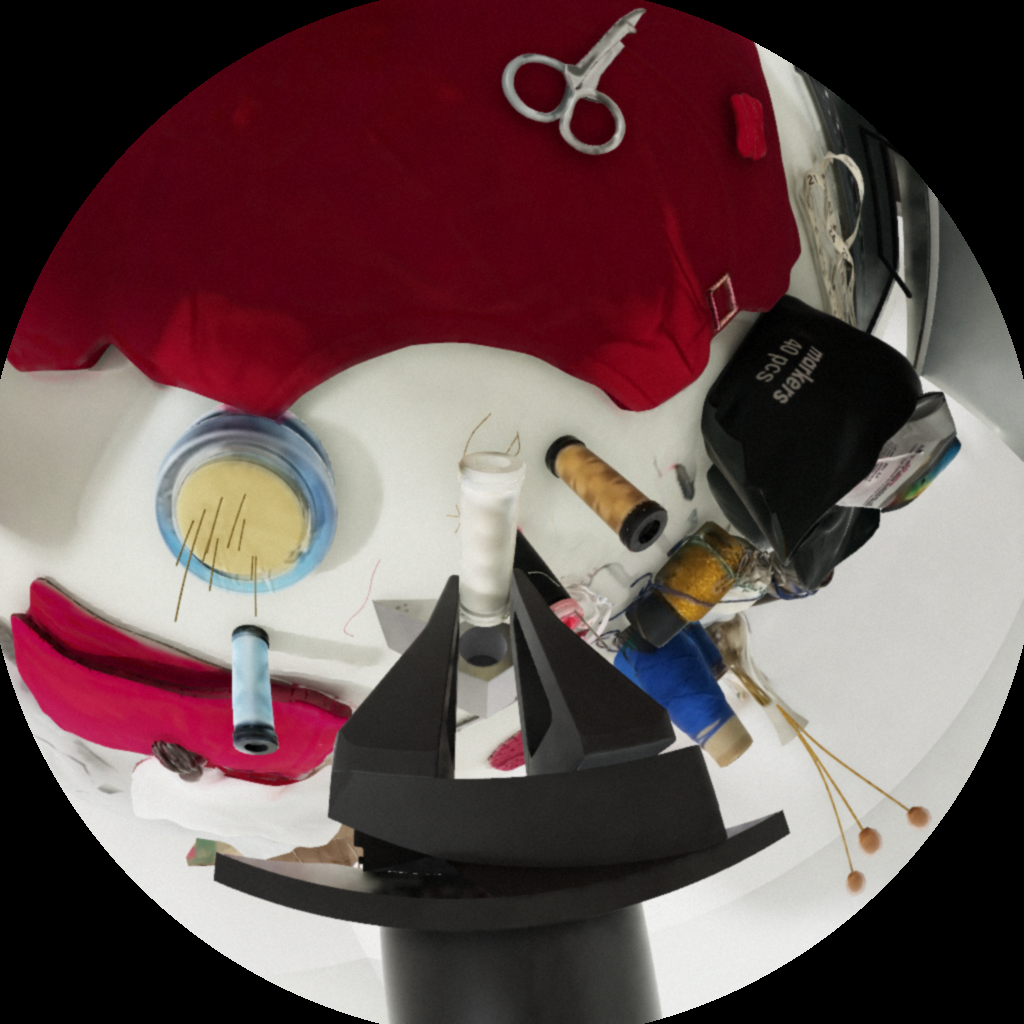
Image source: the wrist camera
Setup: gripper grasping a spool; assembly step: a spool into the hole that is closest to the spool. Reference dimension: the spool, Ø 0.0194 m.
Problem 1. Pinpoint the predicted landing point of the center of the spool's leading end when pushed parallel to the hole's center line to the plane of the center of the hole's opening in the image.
(483, 645)
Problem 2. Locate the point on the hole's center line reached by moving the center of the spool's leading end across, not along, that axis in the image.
(483, 609)
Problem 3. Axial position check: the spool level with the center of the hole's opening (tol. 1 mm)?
No
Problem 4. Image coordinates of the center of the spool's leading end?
(484, 609)
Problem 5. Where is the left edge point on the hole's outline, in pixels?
(458, 644)
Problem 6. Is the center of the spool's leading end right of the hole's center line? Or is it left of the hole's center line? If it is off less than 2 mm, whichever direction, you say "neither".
neither
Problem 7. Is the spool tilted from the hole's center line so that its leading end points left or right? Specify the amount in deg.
Left, 1 degree
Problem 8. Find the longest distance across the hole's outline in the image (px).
49 px
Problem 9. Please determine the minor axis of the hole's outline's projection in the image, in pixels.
40 px
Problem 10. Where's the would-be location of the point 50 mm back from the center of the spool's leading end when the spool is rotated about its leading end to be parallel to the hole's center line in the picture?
(487, 497)
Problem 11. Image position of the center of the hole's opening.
(482, 645)
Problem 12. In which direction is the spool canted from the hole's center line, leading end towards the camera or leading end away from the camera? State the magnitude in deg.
Towards, 9 degrees
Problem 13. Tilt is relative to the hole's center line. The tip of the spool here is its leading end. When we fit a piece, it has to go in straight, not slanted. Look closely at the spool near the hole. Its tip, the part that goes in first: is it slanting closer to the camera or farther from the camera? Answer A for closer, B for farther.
A
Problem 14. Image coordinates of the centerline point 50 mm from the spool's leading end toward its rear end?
(490, 484)
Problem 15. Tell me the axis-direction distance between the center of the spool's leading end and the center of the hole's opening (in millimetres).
25.4 mm
